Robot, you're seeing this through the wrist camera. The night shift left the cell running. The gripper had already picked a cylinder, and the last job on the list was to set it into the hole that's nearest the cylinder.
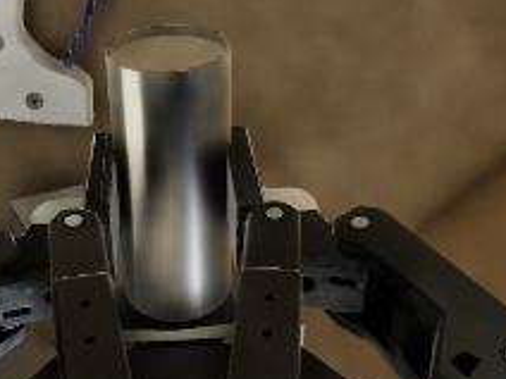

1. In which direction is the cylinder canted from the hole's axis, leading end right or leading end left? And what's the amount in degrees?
0°

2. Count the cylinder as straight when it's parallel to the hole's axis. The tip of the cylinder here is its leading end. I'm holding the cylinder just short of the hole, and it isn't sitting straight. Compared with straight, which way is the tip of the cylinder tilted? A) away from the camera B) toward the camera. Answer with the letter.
A

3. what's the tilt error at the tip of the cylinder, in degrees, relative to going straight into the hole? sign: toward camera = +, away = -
-5°
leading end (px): [177, 286]
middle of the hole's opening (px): [169, 307]
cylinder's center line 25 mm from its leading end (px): [175, 219]
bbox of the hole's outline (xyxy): [112, 275, 227, 343]
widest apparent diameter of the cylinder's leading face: 105 px
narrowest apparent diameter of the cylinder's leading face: 66 px
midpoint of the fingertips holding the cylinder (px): [172, 159]
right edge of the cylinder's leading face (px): [230, 283]
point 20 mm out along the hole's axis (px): [167, 252]
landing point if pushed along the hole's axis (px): [178, 303]
